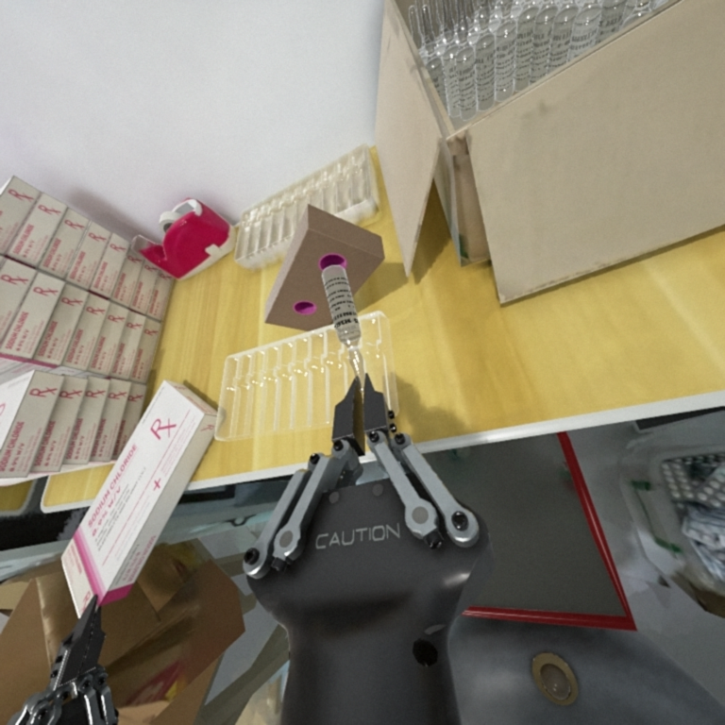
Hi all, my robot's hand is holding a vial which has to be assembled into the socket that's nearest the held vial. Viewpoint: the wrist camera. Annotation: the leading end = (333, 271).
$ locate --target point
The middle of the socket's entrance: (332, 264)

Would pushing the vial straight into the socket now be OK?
No. Swing the vial's tail end 9.9° to the left and 12.6° nearer to the camera, pivoting on its leading end. Shift the vial 2.8 mm nearer to the camera. Then slide it straight in.
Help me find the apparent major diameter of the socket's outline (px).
25
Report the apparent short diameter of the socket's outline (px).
19
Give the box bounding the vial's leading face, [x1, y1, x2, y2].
[321, 264, 344, 277]
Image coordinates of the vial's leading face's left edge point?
(321, 273)
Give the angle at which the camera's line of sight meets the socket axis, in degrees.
46.3
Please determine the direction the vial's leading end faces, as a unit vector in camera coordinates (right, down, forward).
[-0.25, -0.95, 0.17]
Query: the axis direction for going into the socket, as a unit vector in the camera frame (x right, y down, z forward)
[-0.10, -0.91, 0.39]
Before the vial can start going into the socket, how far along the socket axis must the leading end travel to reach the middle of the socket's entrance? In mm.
4.2 mm
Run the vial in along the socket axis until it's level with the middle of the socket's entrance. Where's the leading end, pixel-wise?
(332, 267)
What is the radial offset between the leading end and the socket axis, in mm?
2.8
